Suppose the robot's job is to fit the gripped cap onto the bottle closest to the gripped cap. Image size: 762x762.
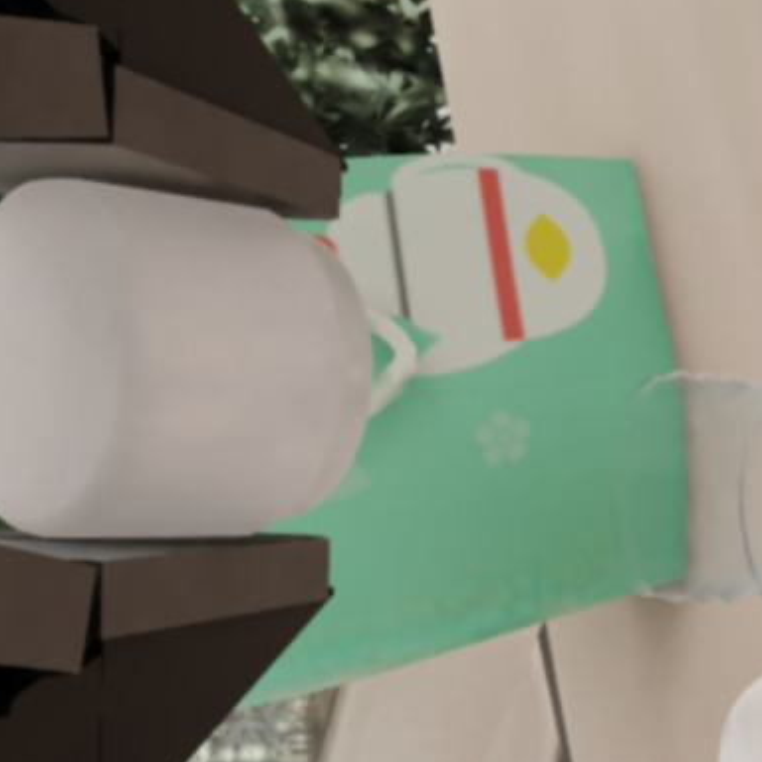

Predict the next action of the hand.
Tilt the gripped cap's rear end 26.8 degrees further from the camera, pivoting on its leading end. Shift the gripped cap 10.3 mm toward the bottom of the picture and 1.9 mm further from the camera. Then push it straight on.
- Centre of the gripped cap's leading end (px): [281, 374]
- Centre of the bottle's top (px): [664, 487]
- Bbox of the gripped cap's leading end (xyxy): [195, 229, 375, 520]
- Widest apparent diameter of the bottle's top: 231 px
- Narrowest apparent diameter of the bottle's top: 83 px
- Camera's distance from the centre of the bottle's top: 18.2 cm
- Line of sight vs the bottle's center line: 69.3 degrees

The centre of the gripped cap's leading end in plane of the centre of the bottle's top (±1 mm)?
No
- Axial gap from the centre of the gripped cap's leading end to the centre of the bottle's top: 41.5 mm
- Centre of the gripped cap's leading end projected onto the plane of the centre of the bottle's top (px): [673, 397]
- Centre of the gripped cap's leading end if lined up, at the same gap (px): [275, 477]
